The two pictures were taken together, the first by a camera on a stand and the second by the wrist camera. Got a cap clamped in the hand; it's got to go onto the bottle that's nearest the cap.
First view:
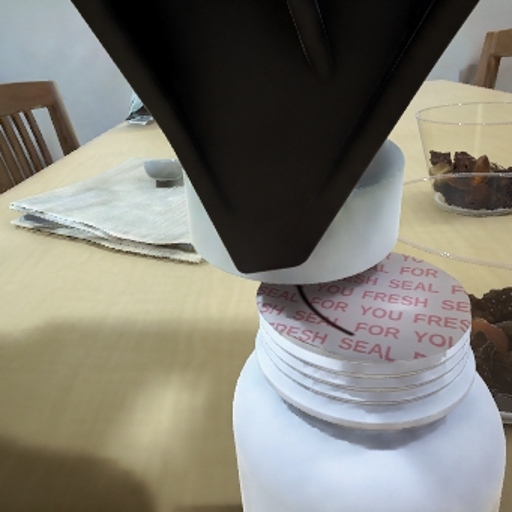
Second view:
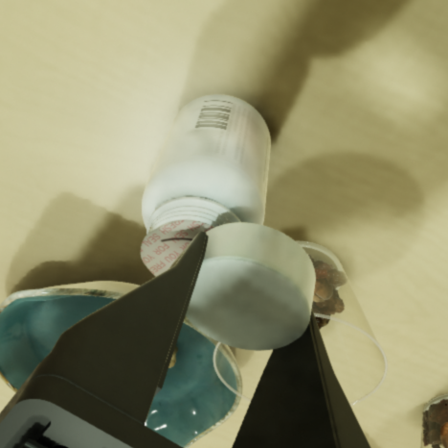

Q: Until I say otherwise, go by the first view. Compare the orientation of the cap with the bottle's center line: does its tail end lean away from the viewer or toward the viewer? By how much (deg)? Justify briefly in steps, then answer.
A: Leading end at (290, 225)
10 mm back along its center line: (289, 183)
If it were straight, that would be at (287, 181)
The difference has a component of 1.6 px toward the viewer
At about 1.43 px/mm, that's 1.6 / 1.43 = 1.1 mm
Its tail end leans asin(1.1 / 10) = 6° that way, so its leading end points away from the viewer
=> 6 deg toward
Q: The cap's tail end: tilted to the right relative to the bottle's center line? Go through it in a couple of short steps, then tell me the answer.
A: Leading end at (290, 225)
10 mm back along its center line: (289, 183)
If it were straight, that would be at (287, 181)
The difference has a component of 2.1 px to the right
At about 4.77 px/mm, that's 2.1 / 4.77 = 0.4 mm
Its tail end leans asin(0.4 / 10) = 2° that way, so its leading end points to the left
=> Yes
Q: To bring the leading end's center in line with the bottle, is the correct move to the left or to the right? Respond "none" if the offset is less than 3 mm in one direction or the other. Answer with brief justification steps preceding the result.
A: Leading end at (290, 225), bottle at (360, 289)
Gap along the axis ≈ 5.3 mm
Pushed straight on, it lands at (291, 246)
Its miss has a component of 67.2 px to the left
Scale that way ≈ 5.06 px/mm
Offset = 67.2 / 5.06 = 13.3 mm
=> Right
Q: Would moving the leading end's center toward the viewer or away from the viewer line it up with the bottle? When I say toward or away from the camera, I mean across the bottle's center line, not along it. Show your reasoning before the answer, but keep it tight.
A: The first view: leading end at (290, 225), bottle at (360, 289)
The second view: leading end at (251, 271), bottle at (191, 260)
Let g be the gap along the axis, d the offset away from the first view's camera, and s the offset to the right in the first view
s ≈ -13.3 mm
In the first view it looks 13.3 mm out along the axis: 0.86 g + 0.5 d + 0.05 s = 13.3
In the second view it looks 21.5 mm across the axis (right is positive): 0.96 d - 0.29 s = 21.5
Solving: g = 5.6 mm, d = 18.4 mm
=> Toward
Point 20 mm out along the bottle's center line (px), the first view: (360, 184)
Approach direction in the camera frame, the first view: [0.11, 0.93, 0.34]
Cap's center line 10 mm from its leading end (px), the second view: (245, 292)
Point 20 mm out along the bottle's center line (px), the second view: (180, 303)
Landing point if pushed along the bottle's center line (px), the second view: (252, 261)
